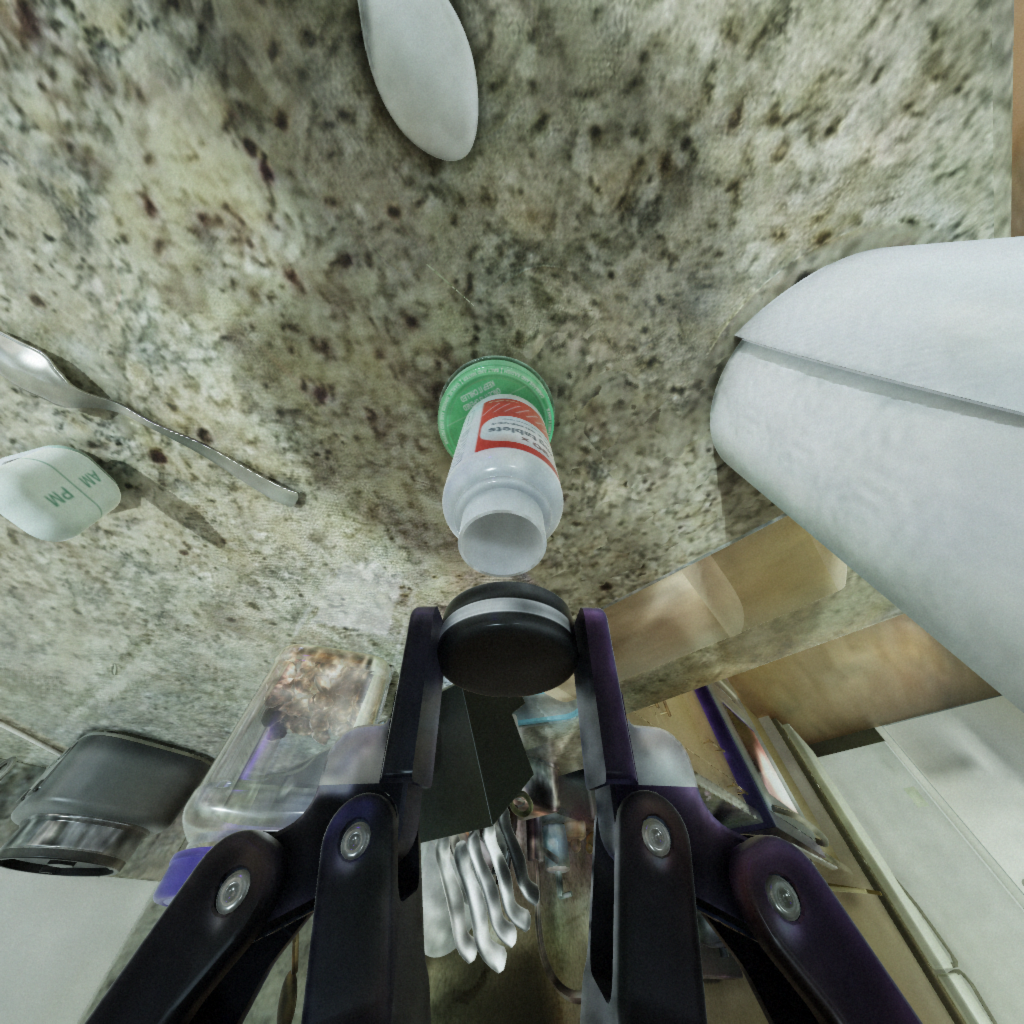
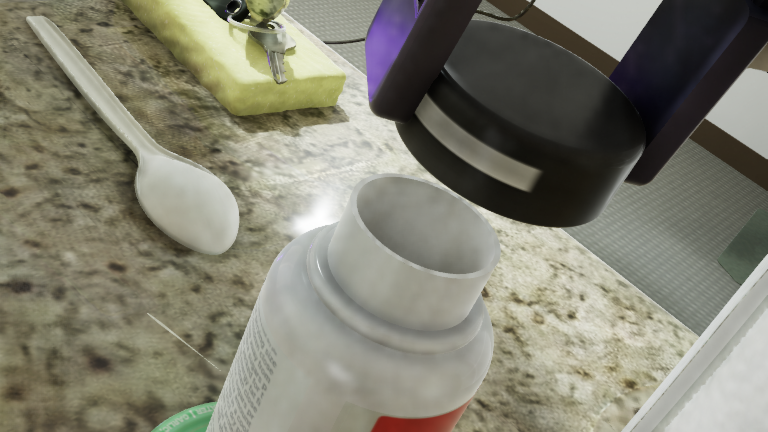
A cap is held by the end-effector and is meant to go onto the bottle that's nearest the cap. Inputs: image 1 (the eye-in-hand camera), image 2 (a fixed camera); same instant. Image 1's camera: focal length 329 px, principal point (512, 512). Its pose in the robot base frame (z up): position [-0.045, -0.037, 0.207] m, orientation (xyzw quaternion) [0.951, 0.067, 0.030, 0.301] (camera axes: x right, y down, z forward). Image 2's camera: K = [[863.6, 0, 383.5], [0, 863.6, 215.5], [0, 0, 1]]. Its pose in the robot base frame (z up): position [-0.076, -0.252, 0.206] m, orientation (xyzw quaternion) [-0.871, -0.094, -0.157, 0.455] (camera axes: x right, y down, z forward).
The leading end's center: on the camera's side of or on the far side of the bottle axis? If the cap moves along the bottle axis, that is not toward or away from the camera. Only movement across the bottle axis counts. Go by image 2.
camera's side
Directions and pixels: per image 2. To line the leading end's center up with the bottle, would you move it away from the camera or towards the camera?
away
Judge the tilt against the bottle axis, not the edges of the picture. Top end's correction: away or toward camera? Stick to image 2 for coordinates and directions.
away
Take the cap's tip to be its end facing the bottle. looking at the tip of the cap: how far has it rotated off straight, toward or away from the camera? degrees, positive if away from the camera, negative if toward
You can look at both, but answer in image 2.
+2.7°
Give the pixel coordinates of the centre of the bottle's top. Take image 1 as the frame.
(502, 546)
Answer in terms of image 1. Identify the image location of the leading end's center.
(507, 622)
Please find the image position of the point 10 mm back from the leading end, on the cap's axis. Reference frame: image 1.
(507, 652)
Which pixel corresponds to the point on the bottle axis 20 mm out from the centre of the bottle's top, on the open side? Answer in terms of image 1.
(501, 589)
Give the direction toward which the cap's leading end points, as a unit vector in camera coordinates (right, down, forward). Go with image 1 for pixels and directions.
[0.00, -0.61, 0.79]
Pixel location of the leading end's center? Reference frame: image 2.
(501, 150)
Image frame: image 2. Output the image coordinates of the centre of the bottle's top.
(427, 222)
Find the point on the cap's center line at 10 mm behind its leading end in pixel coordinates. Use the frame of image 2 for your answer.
(526, 103)
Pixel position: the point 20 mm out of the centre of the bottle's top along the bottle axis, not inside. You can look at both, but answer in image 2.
(469, 139)
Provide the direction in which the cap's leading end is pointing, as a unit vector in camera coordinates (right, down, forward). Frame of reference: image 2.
[-0.35, 0.74, 0.57]
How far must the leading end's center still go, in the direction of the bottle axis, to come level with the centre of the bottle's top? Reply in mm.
24.7 mm
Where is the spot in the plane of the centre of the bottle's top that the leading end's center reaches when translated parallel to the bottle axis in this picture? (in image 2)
(443, 257)
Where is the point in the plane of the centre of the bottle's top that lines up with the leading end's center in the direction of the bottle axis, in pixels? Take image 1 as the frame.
(507, 566)
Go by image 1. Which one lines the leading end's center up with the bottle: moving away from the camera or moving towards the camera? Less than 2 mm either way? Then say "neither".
towards
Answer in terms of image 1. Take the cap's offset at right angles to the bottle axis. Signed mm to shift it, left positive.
1.9 mm
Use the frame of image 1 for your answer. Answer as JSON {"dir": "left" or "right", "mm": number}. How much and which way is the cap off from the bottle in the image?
{"dir": "right", "mm": 1.9}
